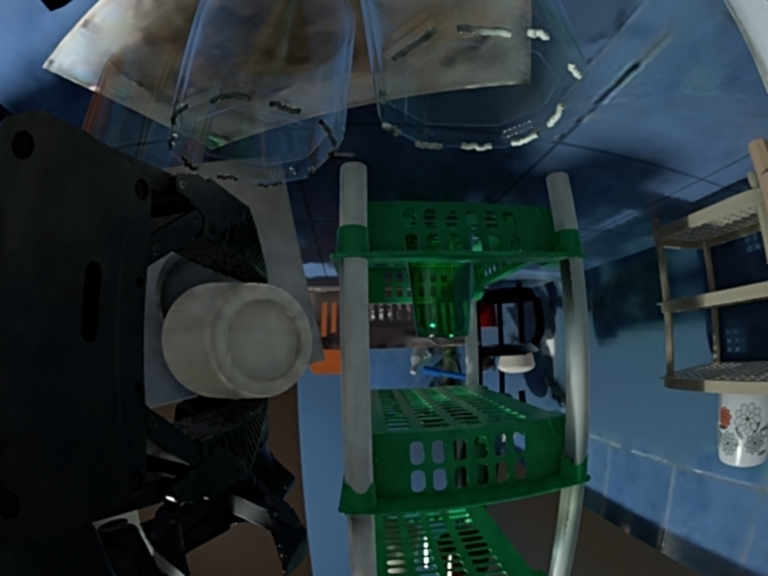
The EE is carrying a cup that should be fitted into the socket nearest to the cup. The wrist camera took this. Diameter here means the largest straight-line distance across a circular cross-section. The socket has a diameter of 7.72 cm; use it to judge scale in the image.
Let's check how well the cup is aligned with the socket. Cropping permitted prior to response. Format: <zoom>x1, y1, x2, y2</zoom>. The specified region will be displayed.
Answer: <zoom>30, 140, 370, 480</zoom>
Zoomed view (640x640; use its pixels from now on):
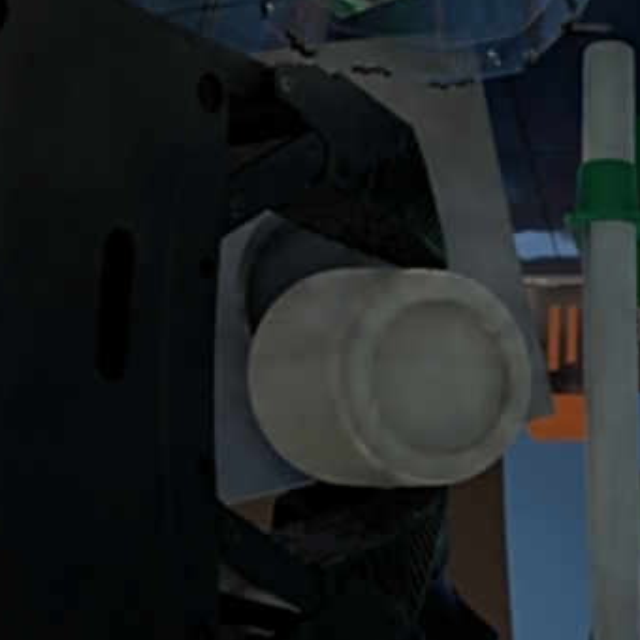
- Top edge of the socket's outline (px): (349, 184)
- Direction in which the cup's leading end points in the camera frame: [-0.67, 0.13, 0.73]

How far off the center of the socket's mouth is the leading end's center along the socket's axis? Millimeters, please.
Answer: Hard to tell when looking along the axis: probably 0 to 23 mm. A side view would settle it.
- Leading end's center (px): (351, 377)

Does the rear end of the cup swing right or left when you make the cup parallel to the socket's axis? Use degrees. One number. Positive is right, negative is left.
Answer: -12.6

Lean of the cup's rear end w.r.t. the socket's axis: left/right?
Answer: Right
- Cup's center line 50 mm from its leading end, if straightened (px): (360, 377)
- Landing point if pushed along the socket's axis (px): (350, 377)
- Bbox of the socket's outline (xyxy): [236, 184, 441, 396]
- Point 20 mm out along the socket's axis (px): (341, 280)

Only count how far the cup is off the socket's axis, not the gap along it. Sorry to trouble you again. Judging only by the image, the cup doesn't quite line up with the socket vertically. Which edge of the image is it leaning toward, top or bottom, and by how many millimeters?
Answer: Bottom, 31.2 mm

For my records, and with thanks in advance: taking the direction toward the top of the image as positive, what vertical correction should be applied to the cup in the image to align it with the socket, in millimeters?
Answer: +31.2 mm
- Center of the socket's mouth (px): (339, 288)
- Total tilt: 12.6 degrees
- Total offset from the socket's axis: 31.7 mm
